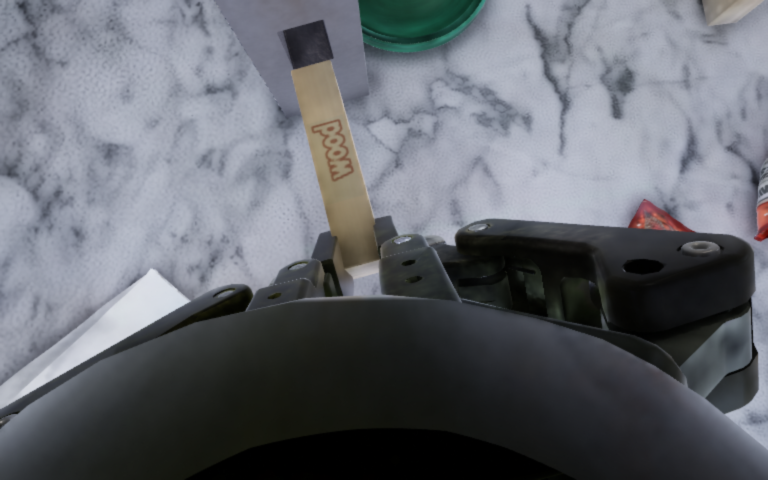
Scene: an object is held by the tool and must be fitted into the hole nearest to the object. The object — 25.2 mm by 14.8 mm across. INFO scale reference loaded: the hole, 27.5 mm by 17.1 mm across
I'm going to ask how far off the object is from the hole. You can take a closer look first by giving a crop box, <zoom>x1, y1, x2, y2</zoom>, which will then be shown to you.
<zoom>80, 0, 510, 430</zoom>
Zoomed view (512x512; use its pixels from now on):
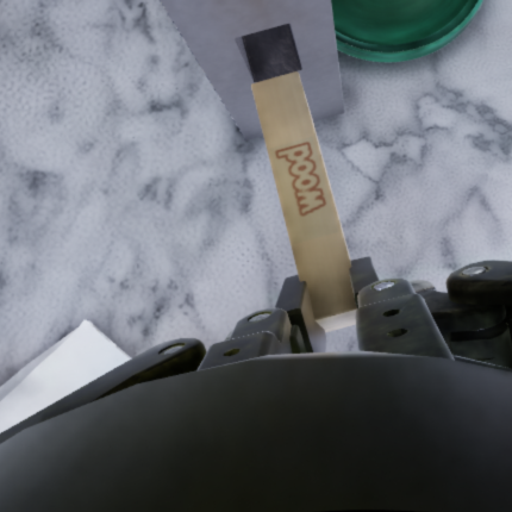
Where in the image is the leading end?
[282, 99]
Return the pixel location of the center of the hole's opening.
[270, 55]
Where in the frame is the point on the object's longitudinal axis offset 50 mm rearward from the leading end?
[320, 243]
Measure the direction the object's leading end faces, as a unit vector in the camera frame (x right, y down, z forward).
[-0.26, -0.94, 0.22]
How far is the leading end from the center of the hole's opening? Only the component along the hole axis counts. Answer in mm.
13.8 mm
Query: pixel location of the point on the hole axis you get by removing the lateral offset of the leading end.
[281, 95]
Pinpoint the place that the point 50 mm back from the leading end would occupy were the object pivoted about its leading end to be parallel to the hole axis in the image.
[323, 247]
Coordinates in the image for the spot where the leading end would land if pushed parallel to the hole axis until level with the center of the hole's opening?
[271, 60]
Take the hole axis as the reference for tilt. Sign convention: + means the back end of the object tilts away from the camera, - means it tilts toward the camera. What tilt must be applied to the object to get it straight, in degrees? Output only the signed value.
+6
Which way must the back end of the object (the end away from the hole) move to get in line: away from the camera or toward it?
Away from the camera
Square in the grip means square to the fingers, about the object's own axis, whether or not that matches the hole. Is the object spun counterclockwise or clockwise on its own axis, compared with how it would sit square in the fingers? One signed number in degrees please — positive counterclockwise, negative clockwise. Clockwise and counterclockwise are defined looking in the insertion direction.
0
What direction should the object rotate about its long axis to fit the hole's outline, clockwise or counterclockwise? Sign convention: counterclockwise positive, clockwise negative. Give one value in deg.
-1
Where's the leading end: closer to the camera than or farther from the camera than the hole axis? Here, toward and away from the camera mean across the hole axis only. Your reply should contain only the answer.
Farther
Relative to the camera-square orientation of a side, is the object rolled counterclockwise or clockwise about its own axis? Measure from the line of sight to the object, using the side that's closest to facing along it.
Counterclockwise
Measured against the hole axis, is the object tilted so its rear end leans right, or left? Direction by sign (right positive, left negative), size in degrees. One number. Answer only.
-1
